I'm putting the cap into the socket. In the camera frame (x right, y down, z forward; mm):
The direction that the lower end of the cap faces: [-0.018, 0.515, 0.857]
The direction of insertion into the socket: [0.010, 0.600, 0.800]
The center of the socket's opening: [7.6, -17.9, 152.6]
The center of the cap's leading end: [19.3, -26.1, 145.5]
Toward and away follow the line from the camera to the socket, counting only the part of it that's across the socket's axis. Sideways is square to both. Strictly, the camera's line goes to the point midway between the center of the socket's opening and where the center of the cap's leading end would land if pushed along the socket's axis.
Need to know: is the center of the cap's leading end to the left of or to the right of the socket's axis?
Right
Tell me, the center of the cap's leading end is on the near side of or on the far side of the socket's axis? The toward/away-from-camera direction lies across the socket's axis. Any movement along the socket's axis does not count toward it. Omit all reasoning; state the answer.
Far side
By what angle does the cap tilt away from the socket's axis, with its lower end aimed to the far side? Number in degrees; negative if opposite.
6
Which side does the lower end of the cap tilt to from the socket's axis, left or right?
Left
